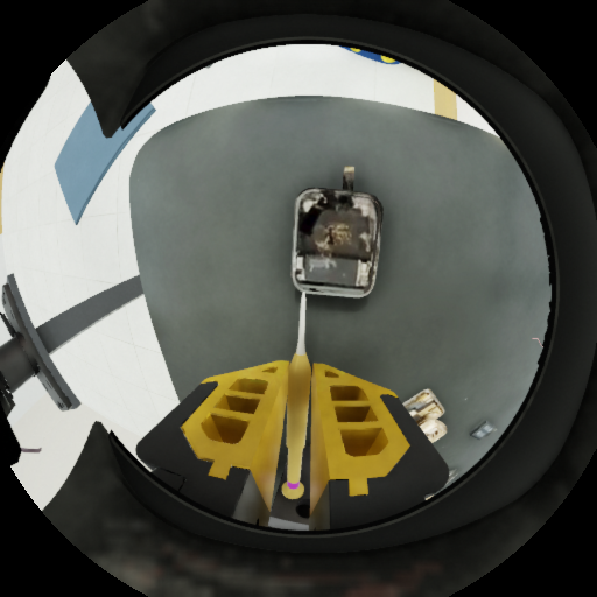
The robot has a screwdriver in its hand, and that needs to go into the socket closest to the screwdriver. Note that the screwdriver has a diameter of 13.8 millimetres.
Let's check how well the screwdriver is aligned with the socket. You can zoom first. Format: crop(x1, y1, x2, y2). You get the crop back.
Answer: crop(230, 410, 350, 530)
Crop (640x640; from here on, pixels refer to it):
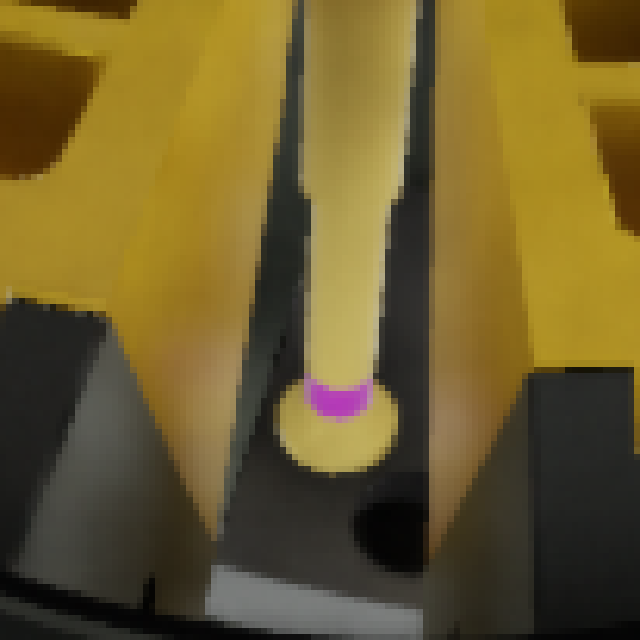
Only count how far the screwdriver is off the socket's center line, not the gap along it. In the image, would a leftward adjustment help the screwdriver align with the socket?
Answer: No
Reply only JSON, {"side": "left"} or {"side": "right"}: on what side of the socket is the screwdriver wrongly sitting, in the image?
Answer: {"side": "left"}
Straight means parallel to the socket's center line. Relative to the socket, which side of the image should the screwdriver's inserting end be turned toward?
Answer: Left
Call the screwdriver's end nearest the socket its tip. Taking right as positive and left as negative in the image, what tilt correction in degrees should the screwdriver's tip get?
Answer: -7°
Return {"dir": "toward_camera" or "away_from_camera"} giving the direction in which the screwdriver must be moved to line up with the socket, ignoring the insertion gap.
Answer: {"dir": "toward_camera"}
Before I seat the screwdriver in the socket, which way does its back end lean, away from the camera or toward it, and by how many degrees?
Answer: Away from the camera, by 9 degrees.
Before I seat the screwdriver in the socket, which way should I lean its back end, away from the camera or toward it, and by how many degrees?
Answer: Toward the camera, by 9 degrees.
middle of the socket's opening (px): (413, 522)
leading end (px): (336, 431)
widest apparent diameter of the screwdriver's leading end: 118 px
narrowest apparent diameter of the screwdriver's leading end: 89 px
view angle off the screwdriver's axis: 31 deg
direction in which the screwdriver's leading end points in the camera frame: [-0.04, 0.98, 0.19]
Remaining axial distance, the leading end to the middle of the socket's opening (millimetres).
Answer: Hard to tell at this size: roughly 0 to 15 mm. A closer look would help.
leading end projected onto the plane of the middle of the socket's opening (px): (328, 457)
